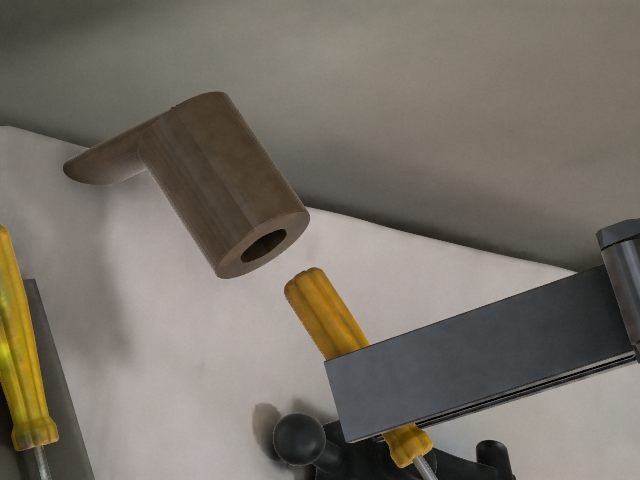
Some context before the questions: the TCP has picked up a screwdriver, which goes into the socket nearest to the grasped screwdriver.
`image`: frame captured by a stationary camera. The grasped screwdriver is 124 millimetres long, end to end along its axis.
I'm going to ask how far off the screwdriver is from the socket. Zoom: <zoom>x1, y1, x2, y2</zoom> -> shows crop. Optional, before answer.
<zoom>180, 170, 370, 360</zoom>
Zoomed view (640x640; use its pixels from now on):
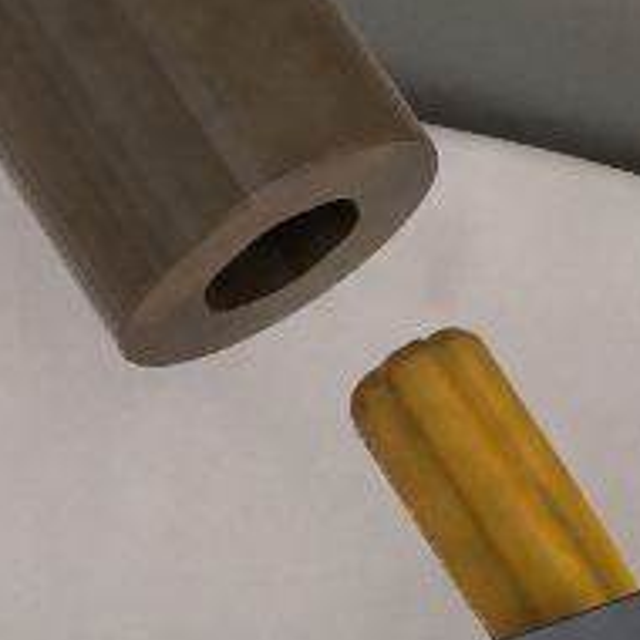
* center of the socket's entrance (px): (282, 255)
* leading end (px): (402, 360)
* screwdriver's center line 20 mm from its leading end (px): (535, 564)
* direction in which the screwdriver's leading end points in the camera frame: [-0.53, -0.80, 0.29]
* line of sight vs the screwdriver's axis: 73.7°
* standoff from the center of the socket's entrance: 13.4 mm
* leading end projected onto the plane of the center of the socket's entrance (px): (314, 229)
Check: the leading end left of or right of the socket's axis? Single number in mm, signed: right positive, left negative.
+3.4
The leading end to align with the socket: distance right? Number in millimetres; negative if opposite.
-3.4
